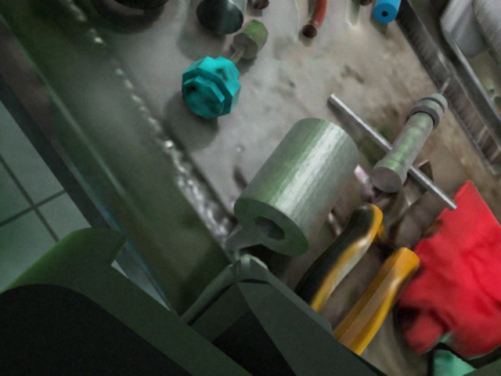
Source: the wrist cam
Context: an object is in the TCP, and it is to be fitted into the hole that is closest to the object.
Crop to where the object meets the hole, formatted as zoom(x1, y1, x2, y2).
zoom(220, 200, 320, 300)
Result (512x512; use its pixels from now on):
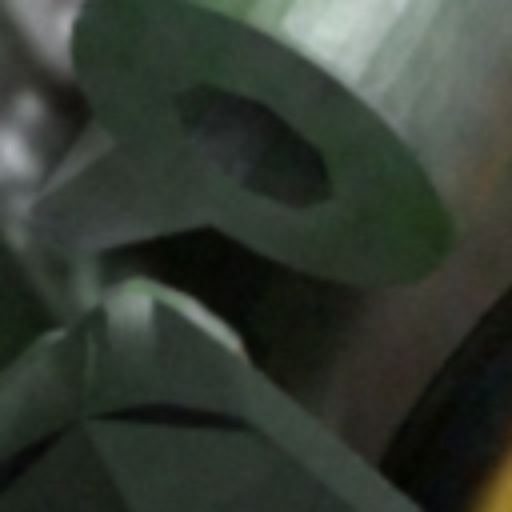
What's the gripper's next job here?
Shift the object 3.1 mm left and 4.4 mm away from the camera. Then guide it straight in.
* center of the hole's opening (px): (252, 147)
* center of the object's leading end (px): (185, 324)
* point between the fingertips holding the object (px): (80, 467)
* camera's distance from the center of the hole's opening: 16.0 cm
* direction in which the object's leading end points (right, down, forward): [0.52, -0.71, 0.47]
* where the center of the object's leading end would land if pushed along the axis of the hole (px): (300, 149)
